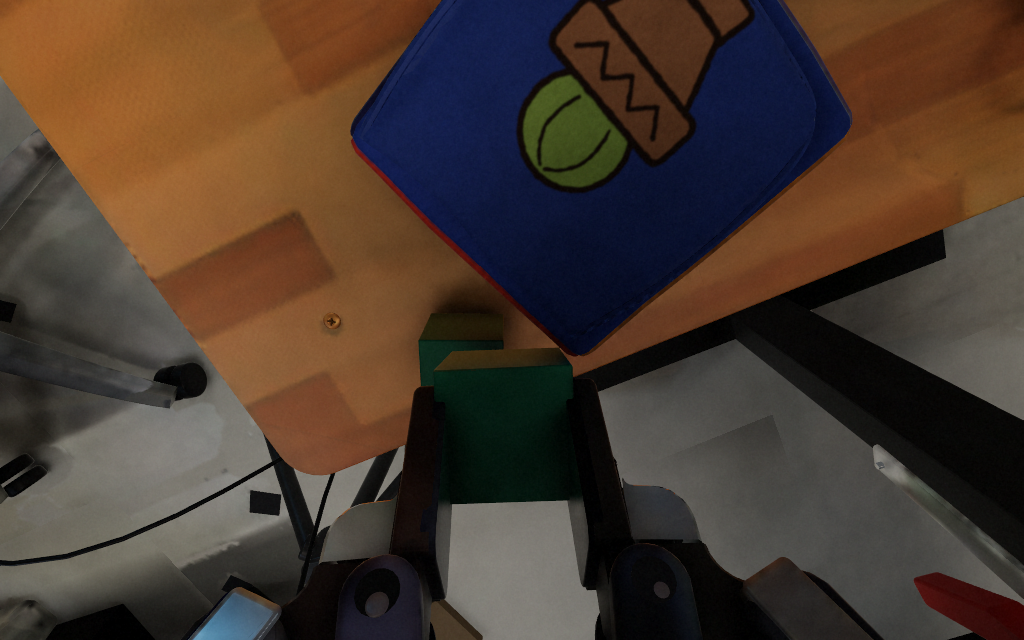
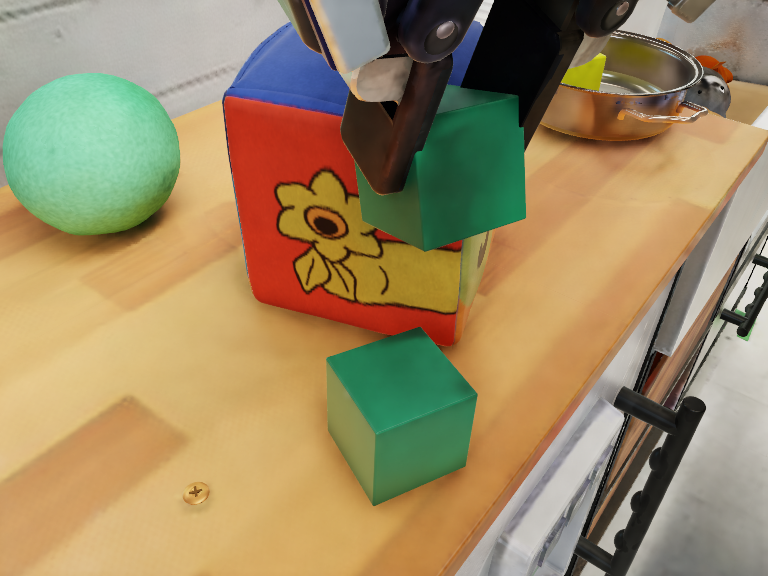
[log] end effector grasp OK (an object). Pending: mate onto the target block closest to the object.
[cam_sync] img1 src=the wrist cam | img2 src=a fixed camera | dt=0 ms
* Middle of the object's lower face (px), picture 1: (507, 402)
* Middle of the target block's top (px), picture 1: (461, 378)
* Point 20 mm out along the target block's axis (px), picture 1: (456, 407)
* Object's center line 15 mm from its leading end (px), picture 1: (506, 417)
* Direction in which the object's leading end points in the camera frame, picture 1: [0.00, -0.07, 1.00]
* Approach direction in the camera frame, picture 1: [-0.01, -0.33, 0.94]
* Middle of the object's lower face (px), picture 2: (441, 220)
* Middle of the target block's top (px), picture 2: (400, 374)
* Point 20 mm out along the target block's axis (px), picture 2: (404, 315)
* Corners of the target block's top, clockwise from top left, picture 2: (324, 356), (420, 324), (479, 394), (376, 434)
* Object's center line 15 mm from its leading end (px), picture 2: (437, 160)
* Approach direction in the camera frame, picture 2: [-0.04, 0.79, 0.62]
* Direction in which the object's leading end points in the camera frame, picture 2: [0.11, 0.90, 0.42]
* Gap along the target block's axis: 36 mm
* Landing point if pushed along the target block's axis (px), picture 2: (430, 331)
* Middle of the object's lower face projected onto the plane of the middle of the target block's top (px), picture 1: (507, 349)

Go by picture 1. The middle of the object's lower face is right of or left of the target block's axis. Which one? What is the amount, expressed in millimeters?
15 mm right

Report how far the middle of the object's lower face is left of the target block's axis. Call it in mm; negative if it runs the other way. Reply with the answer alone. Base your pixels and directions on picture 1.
-15

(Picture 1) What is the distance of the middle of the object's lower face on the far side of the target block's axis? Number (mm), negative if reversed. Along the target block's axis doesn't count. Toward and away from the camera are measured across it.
-13

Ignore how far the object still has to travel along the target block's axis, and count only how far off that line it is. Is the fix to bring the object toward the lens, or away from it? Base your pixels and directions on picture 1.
Away from the lens, 13 mm.

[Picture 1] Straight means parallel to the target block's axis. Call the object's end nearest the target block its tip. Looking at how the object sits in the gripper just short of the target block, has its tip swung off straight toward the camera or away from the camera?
Its tip has swung 15.4° away from the camera.

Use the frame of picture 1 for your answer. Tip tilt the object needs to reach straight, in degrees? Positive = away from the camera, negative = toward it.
-15.4°

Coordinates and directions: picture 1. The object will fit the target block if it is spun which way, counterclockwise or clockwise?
clockwise

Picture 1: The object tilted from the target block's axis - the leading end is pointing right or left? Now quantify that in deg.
2.6 degrees right

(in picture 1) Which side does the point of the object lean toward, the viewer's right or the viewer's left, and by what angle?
The viewer's right, 2.6°

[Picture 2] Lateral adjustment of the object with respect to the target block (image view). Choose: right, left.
Left

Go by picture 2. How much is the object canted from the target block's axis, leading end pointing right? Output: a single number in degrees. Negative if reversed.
9.5

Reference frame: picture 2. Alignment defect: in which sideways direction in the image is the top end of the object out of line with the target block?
Left
